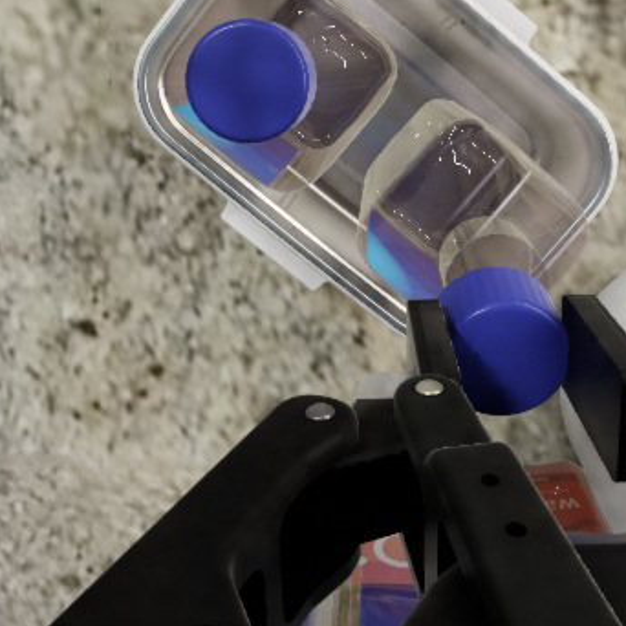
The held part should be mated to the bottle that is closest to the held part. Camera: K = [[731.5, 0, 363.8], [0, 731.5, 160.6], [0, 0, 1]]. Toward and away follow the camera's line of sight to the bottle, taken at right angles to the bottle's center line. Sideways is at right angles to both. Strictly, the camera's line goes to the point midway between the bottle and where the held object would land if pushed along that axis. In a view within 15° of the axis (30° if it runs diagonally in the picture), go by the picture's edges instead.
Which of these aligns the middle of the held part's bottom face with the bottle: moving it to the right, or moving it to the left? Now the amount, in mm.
Right, 4.9 mm
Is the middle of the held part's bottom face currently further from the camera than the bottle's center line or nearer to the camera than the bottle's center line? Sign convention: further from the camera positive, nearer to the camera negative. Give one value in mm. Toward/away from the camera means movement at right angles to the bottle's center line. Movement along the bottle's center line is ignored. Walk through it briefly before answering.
Leading end at [492, 323], bottle at [496, 284]
Gap along the axis ≈ 4.6 mm
Pushed straight on, it lands at [489, 316]
Its miss has a component of 27.0 px further from the camera
Scale that way ≈ 3.86 px/mm
Offset = 27.0 / 3.86 = 7.0 mm
Answer: 7.0
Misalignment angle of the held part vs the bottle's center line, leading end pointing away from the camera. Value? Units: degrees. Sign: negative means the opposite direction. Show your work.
If it were straight, the held part would be seen about 22° from end-on
It's seen about 32° from end-on
Its tail end leans 32 - 22 = 10° further from the camera, so its leading end points nearer to the camera
Answer: -10
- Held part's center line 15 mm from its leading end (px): [504, 358]
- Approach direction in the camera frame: [0.03, -0.14, 0.99]
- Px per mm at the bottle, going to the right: 4.0
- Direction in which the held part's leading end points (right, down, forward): [-0.02, -0.31, 0.95]
